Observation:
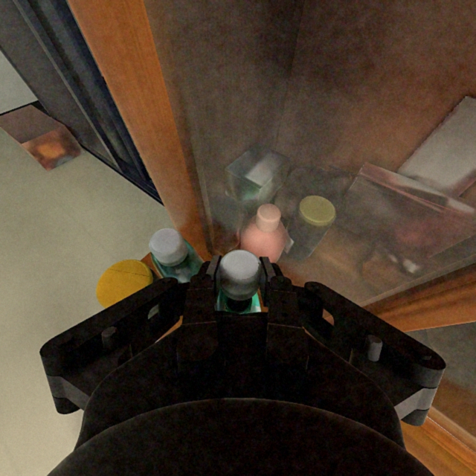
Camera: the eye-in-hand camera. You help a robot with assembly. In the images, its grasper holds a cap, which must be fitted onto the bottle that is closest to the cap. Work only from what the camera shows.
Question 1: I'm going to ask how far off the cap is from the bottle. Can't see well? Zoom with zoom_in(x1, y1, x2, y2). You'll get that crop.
zoom_in(200, 230, 300, 330)
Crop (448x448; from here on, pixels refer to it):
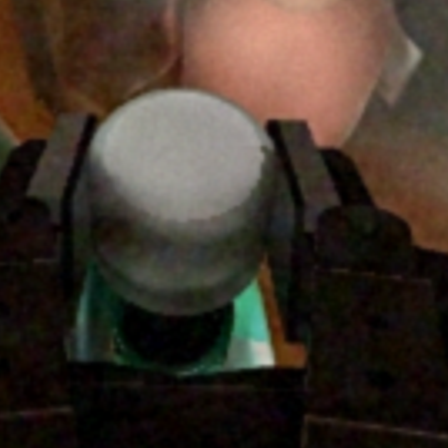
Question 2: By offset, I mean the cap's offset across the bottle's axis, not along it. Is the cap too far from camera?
Yes
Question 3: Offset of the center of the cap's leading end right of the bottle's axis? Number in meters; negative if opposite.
0.0003
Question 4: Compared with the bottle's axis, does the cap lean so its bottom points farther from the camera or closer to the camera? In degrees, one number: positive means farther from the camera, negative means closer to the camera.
-13
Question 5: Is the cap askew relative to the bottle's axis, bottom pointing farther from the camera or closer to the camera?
Closer
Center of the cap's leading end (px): [178, 234]
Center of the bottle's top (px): [172, 312]
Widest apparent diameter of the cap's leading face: 175 px
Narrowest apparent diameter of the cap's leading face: 151 px
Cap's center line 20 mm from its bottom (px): [182, 167]
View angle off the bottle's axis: 14°
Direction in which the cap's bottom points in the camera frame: [-0.03, 0.70, 0.71]
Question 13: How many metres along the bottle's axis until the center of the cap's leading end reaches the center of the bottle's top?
Unclear from nearly end-on: roughly 0.0020 to 0.0200 m. A side view would settle it.
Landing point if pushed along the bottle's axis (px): [178, 245]
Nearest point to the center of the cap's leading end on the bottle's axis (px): [172, 303]
